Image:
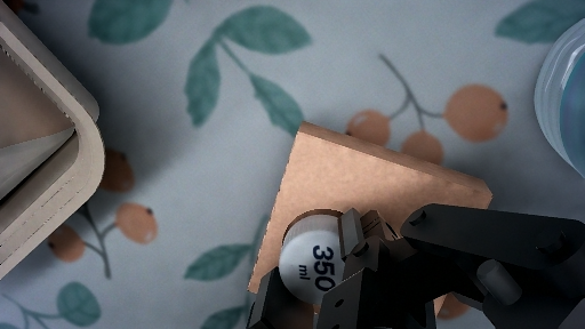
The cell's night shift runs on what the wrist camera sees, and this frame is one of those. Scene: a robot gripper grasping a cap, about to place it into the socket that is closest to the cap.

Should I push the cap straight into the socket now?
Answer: Yes. It's lined up and straight, so guide it straight in.
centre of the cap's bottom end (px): [322, 251]
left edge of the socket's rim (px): [282, 241]
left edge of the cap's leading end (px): [283, 244]
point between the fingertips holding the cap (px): [325, 269]
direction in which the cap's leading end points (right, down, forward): [0.10, -0.30, 0.95]
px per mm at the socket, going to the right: 2.7
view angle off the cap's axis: 27°
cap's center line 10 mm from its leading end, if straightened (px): [320, 263]
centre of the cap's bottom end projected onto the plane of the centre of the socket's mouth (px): [322, 248]
